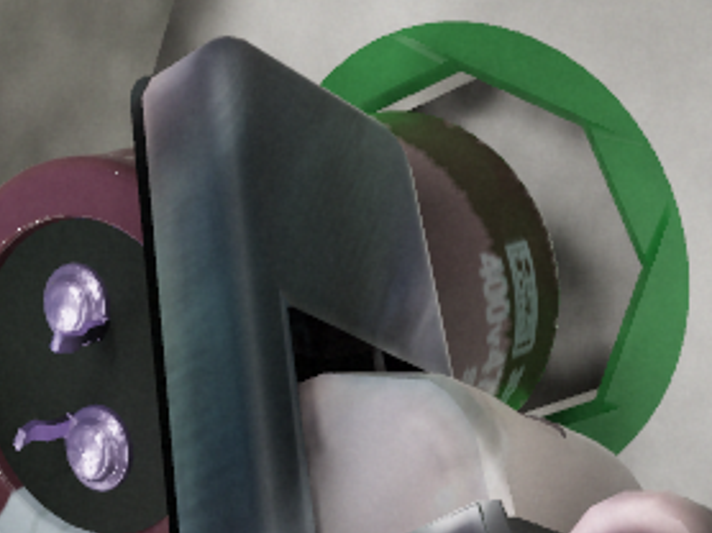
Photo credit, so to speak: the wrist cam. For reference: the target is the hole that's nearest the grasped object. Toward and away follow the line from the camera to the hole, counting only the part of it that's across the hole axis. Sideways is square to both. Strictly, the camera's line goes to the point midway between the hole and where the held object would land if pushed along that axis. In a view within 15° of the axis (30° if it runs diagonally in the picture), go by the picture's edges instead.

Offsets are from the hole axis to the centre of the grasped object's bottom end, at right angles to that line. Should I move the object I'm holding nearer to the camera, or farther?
I should move it nearer.

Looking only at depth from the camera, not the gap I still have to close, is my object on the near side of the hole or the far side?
It's on the far side.
